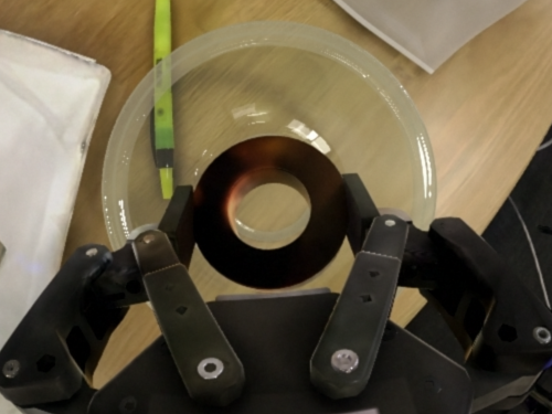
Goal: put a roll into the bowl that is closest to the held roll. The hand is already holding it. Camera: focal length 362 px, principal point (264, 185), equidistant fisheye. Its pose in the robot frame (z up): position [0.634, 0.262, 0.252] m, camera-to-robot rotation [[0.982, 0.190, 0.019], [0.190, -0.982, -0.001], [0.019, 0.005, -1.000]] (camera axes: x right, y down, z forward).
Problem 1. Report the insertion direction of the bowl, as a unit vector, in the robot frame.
[0.00, 0.00, -1.00]
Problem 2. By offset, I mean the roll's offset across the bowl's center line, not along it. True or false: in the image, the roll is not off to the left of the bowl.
False
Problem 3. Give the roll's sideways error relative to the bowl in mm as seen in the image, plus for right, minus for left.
-1.9 mm
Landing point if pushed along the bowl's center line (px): (271, 216)
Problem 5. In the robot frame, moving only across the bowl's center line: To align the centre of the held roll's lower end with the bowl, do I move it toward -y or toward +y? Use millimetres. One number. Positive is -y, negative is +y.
-12.8
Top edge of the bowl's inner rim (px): (275, 39)
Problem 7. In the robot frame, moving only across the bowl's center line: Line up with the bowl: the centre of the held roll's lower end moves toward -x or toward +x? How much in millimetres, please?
-x, 0.5 mm
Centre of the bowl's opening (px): (275, 190)
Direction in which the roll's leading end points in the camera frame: [0.12, 0.35, 0.93]
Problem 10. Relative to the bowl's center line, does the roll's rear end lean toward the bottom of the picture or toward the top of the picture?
Up
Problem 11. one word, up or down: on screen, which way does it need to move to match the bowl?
up
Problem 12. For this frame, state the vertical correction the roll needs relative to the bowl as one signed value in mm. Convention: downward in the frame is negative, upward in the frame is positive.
+12.7 mm
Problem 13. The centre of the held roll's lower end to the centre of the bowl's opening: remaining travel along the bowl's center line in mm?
Unclear from nearly end-on: probably 5 to 24 mm. A look from the side would help.
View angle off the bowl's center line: 3°
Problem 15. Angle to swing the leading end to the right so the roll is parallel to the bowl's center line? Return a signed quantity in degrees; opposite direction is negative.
-8
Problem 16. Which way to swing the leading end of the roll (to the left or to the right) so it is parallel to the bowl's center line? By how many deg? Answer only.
Left, 8°
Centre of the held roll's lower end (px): (273, 219)
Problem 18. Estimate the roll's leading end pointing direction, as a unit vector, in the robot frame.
[0.21, -0.33, -0.92]
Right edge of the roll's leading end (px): (346, 215)
